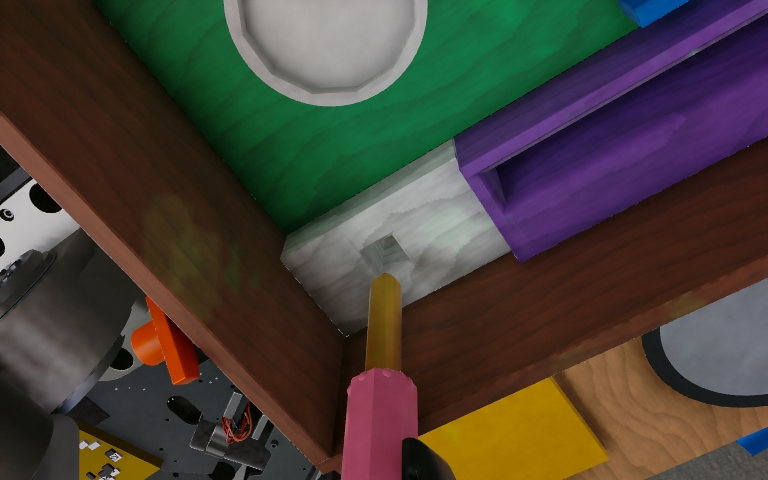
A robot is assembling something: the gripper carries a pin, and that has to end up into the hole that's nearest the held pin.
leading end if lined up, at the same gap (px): (386, 279)
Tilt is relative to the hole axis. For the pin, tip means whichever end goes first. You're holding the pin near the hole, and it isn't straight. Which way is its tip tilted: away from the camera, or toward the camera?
toward
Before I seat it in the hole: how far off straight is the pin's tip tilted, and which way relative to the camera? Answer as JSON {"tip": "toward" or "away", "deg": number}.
{"tip": "toward", "deg": 7}
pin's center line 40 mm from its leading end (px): (380, 443)
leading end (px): (386, 278)
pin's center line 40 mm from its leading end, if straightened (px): (380, 420)
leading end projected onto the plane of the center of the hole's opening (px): (387, 255)
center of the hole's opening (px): (387, 257)
